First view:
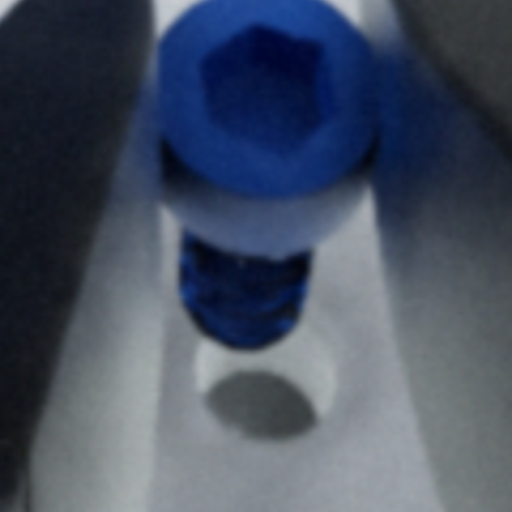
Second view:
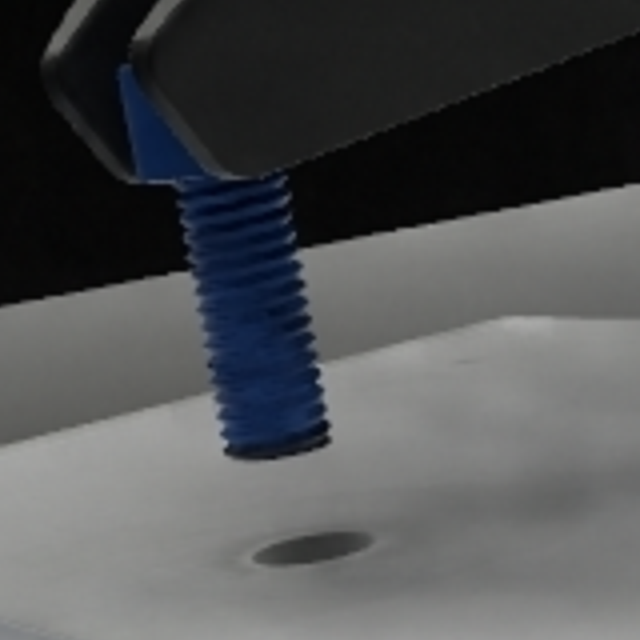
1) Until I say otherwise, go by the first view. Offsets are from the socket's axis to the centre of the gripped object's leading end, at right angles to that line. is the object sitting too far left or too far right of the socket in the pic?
too far left
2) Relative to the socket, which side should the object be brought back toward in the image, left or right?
Right
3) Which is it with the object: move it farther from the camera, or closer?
Move it closer to the camera, 2.0 mm.
